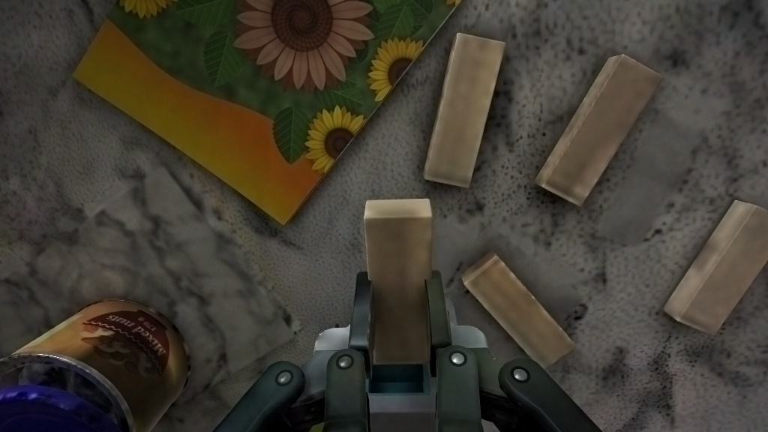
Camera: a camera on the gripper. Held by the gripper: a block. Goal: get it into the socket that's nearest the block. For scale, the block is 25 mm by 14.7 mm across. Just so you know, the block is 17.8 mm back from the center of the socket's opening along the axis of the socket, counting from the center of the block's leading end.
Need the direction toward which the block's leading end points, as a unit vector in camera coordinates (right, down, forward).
[0.04, 0.88, 0.47]

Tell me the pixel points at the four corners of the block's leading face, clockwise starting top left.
(375, 340), (427, 340), (430, 364), (374, 365)

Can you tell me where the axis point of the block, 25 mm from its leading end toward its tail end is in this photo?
(400, 310)

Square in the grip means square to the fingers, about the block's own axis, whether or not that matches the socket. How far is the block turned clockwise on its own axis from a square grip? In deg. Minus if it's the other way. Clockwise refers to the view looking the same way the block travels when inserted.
-0.3

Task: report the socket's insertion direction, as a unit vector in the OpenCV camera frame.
[0.04, 0.87, 0.49]

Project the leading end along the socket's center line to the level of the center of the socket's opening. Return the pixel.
(402, 378)

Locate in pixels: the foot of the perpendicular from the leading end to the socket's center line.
(395, 352)

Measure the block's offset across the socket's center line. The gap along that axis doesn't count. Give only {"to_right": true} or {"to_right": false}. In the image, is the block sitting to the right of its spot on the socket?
{"to_right": true}

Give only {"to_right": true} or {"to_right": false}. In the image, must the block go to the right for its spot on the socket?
{"to_right": false}

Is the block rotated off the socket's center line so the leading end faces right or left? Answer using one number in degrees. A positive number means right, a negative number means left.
0.0

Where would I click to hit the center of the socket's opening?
(396, 378)

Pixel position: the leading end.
(402, 352)
